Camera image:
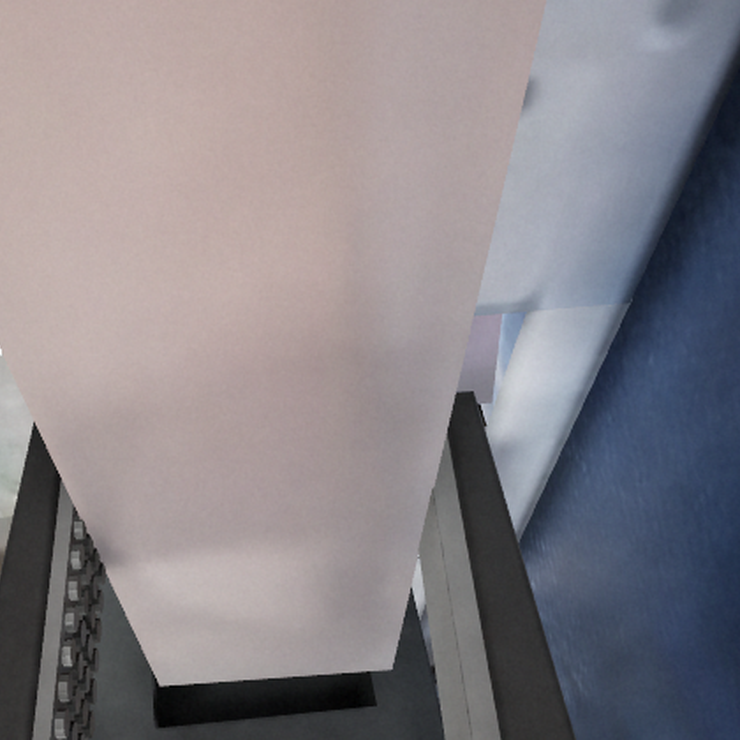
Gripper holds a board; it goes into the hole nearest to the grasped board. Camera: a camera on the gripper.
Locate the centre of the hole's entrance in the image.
[261, 673]
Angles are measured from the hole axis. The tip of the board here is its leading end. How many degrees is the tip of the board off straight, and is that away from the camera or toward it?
6°, away from the camera
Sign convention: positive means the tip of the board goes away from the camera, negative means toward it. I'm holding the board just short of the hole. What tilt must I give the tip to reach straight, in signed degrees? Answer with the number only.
-6
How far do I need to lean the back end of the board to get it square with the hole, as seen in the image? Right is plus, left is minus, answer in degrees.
4°
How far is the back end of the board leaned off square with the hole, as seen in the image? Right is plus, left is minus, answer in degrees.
-4°
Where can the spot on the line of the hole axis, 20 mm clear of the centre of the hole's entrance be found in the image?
[264, 634]
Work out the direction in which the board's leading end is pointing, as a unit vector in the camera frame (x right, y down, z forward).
[0.07, 0.58, 0.81]
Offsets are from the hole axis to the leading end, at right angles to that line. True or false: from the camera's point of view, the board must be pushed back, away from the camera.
False
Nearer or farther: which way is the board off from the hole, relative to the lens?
Farther
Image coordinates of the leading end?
[272, 633]
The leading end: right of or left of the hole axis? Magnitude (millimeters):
right, 2 mm
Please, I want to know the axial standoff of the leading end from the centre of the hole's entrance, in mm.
17 mm
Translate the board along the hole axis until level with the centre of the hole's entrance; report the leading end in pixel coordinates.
[269, 665]
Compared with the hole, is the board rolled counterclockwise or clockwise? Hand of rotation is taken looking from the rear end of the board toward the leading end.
clockwise
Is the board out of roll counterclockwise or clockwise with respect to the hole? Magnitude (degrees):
clockwise, 3 deg
